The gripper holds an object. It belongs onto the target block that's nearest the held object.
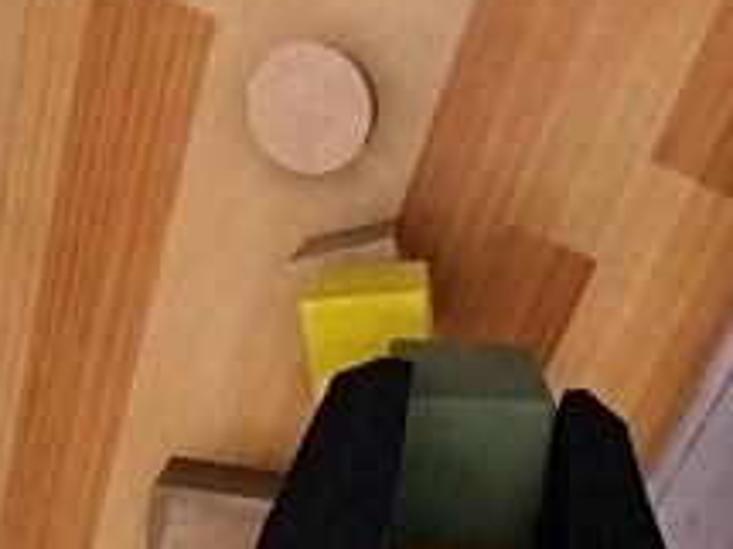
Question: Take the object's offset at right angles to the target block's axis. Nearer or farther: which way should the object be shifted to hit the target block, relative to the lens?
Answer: Farther

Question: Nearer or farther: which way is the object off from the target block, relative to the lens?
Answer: Nearer

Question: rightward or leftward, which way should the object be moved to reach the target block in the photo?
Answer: leftward

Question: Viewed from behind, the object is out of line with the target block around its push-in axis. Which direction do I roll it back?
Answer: Counterclockwise

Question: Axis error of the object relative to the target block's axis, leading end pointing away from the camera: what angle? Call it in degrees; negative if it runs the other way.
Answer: 0

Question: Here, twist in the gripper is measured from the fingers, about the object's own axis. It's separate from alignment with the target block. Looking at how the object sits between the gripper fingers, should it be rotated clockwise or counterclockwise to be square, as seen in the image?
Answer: Clockwise

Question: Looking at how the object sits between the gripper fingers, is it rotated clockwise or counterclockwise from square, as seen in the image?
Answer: Counterclockwise
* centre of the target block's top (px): (370, 356)
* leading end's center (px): (457, 410)
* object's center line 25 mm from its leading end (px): (461, 475)
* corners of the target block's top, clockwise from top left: (298, 301), (427, 290), (438, 408), (318, 418)
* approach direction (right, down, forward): [-0.04, -0.42, 0.91]
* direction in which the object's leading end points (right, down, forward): [-0.03, -0.42, 0.91]
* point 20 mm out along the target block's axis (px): (363, 391)
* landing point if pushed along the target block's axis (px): (453, 354)
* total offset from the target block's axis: 18.5 mm
